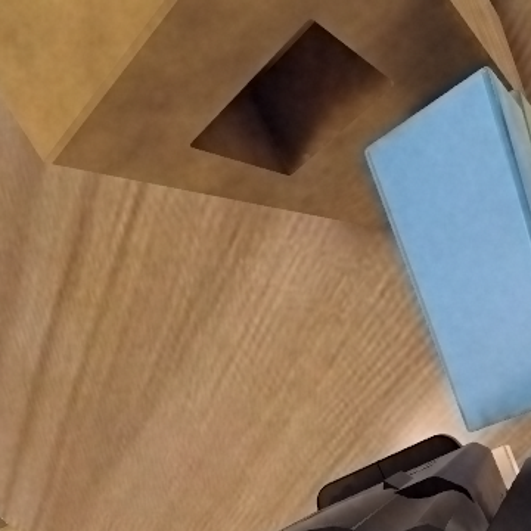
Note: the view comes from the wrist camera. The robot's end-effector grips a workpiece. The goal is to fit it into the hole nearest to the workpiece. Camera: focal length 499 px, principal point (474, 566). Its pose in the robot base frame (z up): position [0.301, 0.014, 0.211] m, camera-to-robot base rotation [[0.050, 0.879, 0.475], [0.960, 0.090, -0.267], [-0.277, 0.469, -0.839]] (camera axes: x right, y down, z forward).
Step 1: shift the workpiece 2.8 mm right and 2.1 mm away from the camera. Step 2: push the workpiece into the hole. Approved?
Not yet. Tilt the workpiece's tail end 9 degrees away from the camera, pivoting on its leading end. Roll it 17 degrees counterclockwise, as seen from its tail end. Then make that move, and slide it straight in.
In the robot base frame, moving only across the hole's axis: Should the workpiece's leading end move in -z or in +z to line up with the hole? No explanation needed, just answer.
-z
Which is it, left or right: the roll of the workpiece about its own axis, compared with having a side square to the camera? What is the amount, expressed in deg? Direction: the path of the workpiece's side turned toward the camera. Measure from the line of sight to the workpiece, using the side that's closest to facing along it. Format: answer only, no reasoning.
8 degrees left
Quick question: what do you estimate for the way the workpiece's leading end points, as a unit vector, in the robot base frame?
[-0.89, -0.43, -0.16]
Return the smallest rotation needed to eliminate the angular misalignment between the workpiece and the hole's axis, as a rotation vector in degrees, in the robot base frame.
[-4, 8, -3]
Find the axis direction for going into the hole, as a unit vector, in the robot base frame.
[-0.92, -0.40, 0.00]
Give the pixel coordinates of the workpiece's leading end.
(454, 468)
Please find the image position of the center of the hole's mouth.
(298, 113)
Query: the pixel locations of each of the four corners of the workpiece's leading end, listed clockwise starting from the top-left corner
(390, 497), (503, 443), (508, 444), (417, 487)
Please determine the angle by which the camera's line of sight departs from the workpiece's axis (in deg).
89
